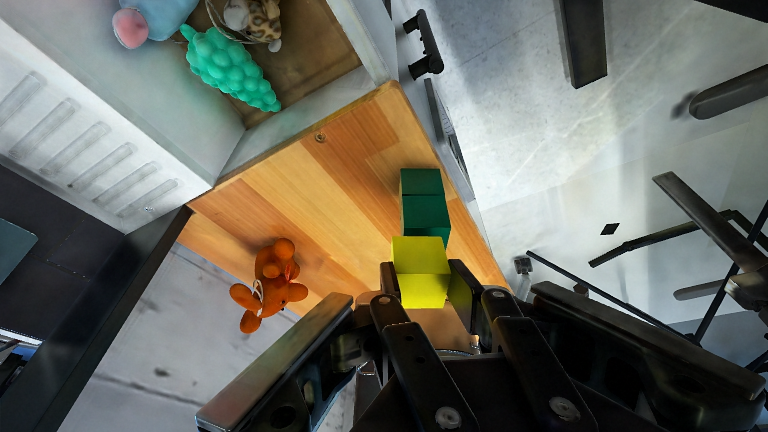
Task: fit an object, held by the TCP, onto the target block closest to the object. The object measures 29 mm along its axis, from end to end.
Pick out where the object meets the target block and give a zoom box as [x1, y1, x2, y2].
[360, 190, 480, 310]
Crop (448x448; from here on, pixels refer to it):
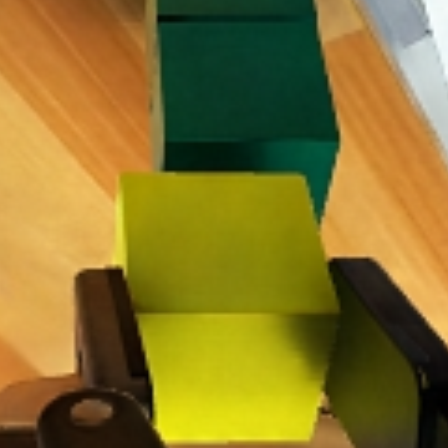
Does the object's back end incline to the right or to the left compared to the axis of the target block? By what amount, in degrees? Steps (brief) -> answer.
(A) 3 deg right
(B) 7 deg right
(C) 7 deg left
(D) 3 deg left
Leading end at (203, 238)
20 mm back along its center line: (218, 331)
If it were straight, that would be at (213, 344)
The difference has a component of 6.3 px to the right
At about 6.67 px/mm, that's 6.3 / 6.67 = 0.9 mm
Its back end leans asin(0.9 / 20) = 3° that way, so its leading end points to the left
Final answer: A
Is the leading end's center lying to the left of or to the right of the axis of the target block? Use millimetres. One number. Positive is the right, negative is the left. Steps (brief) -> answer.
Leading end at (203, 238), target block at (244, 197)
Gap along the axis ≈ 10.8 mm
Pushed straight on, it lands at (199, 187)
Its miss has a component of 43.8 px to the left
Scale that way ≈ 5.89 px/mm
Offset = 43.8 / 5.89 = 7.4 mm
Final answer: -7.4
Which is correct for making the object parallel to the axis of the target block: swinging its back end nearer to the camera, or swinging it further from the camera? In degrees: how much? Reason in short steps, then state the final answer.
If it were straight, the object would be seen about 53° from end-on
It's seen about 45° from end-on
Its back end leans 53 - 45 = 8° nearer to the camera, so its leading end points further from the camera
Final answer: 8 deg further
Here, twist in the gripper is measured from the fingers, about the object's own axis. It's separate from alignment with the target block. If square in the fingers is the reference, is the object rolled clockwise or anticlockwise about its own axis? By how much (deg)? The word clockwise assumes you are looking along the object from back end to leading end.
1 deg clockwise
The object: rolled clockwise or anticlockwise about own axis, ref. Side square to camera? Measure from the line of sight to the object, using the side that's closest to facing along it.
Clockwise
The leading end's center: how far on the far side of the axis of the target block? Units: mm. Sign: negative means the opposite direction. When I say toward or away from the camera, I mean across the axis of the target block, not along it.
-3.8
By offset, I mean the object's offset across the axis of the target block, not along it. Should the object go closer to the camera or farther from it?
Farther
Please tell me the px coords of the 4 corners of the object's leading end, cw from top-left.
(118, 170), (305, 171), (280, 299), (111, 299)
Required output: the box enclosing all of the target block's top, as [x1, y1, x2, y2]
[155, 139, 343, 248]
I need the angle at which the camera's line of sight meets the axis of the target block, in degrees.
51
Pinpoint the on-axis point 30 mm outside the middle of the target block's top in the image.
(263, 349)
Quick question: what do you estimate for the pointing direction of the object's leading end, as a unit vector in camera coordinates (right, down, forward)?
[-0.03, -0.60, 0.80]
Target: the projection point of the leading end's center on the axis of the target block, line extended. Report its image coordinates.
(250, 248)
